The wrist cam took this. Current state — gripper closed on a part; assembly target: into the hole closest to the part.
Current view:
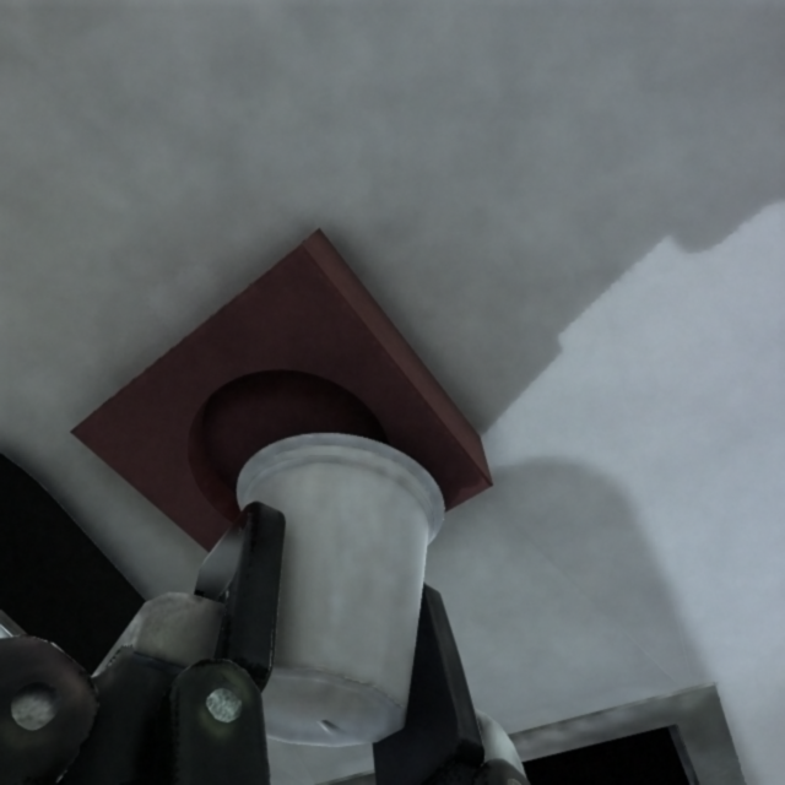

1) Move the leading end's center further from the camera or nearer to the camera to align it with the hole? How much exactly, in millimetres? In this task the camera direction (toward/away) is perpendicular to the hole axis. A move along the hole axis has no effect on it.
3.4 mm nearer
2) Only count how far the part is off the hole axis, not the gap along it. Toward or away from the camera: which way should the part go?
Toward the camera
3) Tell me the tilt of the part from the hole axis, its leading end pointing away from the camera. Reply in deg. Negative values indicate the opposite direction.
-14
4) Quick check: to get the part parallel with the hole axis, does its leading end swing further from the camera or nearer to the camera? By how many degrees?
14° further
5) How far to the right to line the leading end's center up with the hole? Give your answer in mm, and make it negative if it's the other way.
-14.8
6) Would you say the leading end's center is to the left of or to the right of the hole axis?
right
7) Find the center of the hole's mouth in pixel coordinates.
(290, 463)
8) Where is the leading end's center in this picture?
(341, 504)
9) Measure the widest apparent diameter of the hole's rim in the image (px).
207
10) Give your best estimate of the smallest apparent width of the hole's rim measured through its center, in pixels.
169
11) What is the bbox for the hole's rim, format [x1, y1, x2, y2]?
[187, 369, 391, 542]
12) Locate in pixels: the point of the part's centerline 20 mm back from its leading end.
(327, 578)
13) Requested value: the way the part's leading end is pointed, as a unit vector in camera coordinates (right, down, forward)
[0.07, -0.63, 0.77]
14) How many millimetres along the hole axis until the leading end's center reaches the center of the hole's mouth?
6.6 mm
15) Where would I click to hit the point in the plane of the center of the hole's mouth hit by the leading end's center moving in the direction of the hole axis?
(343, 487)
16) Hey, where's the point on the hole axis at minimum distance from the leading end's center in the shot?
(284, 478)
